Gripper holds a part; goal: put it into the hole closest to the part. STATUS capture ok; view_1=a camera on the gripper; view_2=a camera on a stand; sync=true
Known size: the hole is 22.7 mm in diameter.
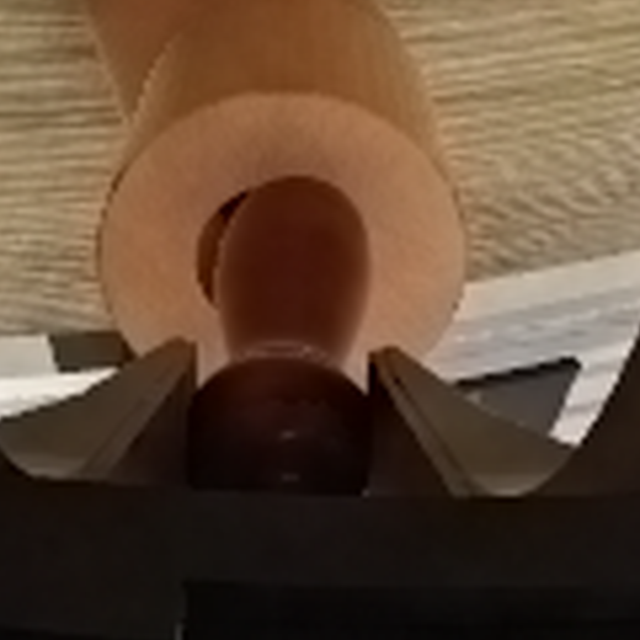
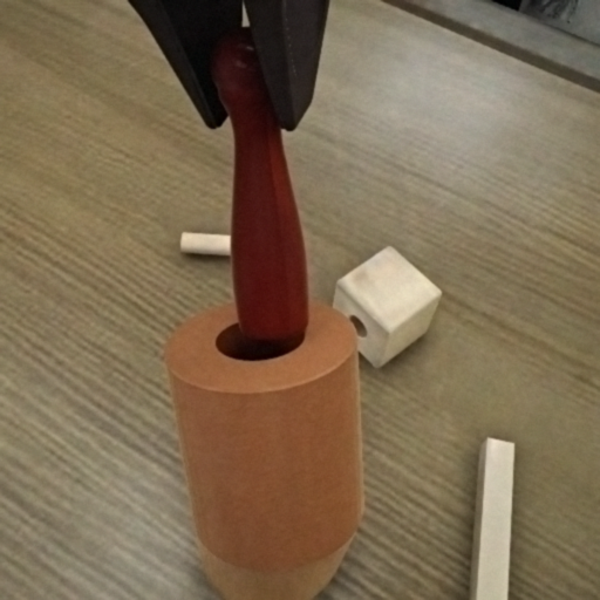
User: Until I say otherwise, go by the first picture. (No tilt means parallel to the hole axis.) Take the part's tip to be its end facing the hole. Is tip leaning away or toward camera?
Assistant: away
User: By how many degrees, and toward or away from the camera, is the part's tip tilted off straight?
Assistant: 3 degrees, away from the camera.
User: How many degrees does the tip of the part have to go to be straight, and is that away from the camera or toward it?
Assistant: 3°, toward the camera
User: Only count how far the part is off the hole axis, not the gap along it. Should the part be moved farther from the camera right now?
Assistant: Yes
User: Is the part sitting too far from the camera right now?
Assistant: No
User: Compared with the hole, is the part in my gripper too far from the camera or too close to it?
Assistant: It's too close to the camera.
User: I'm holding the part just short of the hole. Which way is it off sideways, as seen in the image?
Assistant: Right.
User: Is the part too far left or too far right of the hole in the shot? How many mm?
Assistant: Right, 1.9 mm
